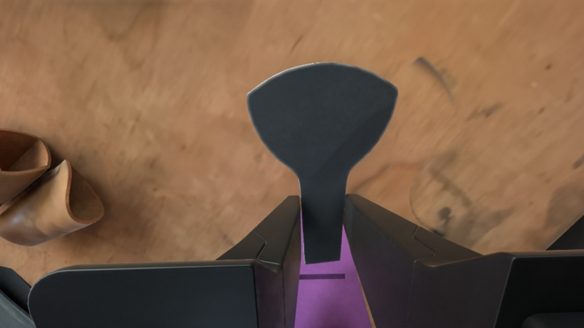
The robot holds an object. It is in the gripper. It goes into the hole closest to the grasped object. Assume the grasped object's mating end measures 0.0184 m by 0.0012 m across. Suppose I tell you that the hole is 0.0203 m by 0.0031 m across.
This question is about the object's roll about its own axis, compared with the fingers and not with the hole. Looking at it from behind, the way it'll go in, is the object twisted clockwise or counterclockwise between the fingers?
counterclockwise
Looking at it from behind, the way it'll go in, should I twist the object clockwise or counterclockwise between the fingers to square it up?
clockwise
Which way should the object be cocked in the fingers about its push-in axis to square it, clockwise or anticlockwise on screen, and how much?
clockwise, 7°
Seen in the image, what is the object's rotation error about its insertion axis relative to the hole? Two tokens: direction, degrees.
anticlockwise 8
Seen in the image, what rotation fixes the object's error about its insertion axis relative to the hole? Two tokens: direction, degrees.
clockwise 8
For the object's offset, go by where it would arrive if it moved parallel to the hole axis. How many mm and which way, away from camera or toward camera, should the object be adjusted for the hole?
6.3 mm away from the camera.
